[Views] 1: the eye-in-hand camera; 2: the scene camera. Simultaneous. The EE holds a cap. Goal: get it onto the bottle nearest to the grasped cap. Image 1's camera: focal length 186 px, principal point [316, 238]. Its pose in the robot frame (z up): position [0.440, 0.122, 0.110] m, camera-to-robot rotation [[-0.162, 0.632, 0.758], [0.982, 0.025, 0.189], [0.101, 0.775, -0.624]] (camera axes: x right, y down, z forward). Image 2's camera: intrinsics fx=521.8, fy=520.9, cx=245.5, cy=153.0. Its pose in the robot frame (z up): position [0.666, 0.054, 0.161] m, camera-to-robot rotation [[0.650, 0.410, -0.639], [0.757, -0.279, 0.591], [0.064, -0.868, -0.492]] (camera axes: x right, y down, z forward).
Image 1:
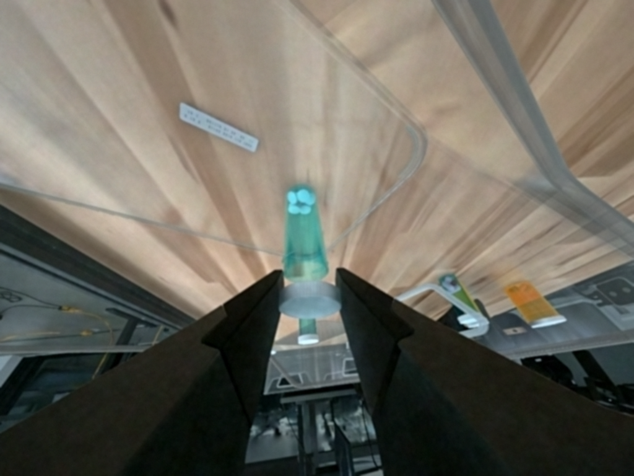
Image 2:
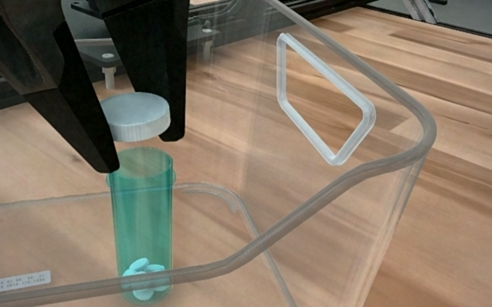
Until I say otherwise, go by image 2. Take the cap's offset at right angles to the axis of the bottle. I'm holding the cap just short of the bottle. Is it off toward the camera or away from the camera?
It's off away from the camera.

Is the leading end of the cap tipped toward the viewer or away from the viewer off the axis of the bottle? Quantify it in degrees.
away, 1°

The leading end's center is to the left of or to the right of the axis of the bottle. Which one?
left

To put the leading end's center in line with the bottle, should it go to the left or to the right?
right

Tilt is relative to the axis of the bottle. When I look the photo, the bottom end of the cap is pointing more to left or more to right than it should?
right

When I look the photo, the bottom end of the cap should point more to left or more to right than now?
left
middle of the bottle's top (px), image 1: [306, 273]
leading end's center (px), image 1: [310, 294]
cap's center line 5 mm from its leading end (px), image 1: [310, 305]
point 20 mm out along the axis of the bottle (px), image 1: [309, 314]
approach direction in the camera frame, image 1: [-0.10, -0.77, 0.62]
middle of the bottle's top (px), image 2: [140, 161]
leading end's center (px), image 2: [132, 124]
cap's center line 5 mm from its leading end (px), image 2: [131, 111]
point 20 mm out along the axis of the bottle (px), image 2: [138, 111]
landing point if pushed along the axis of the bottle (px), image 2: [134, 155]
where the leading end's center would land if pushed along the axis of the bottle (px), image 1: [308, 268]
